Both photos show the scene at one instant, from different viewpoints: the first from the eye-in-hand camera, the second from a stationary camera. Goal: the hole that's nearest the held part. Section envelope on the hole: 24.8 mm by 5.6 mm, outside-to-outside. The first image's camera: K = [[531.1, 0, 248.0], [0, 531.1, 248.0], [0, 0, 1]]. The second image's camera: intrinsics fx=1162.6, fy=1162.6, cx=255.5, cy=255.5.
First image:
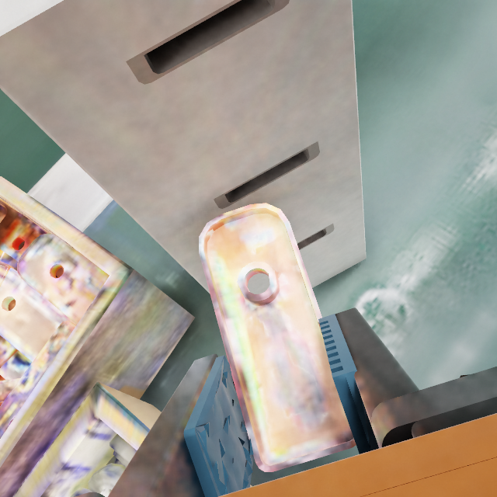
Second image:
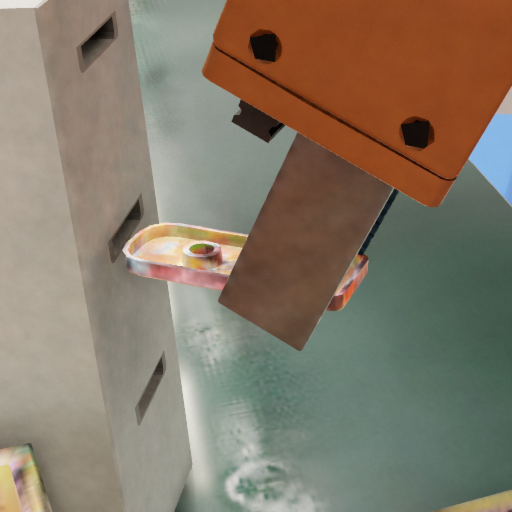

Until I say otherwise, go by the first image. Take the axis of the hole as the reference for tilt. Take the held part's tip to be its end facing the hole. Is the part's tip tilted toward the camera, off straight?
Yes.
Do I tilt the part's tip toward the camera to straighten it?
No.
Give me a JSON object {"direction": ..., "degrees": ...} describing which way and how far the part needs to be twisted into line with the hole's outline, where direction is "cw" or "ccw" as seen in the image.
{"direction": "ccw", "degrees": 2}
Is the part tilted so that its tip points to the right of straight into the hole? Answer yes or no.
yes
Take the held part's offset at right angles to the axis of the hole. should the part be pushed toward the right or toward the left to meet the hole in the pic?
toward the right
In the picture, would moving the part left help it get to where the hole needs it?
No
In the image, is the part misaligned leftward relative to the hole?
Yes
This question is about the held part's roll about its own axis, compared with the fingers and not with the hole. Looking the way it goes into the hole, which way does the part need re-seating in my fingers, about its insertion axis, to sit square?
Counterclockwise
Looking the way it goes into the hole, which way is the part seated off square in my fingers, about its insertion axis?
Clockwise
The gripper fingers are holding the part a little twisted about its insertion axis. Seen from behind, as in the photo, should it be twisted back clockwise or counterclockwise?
Counterclockwise
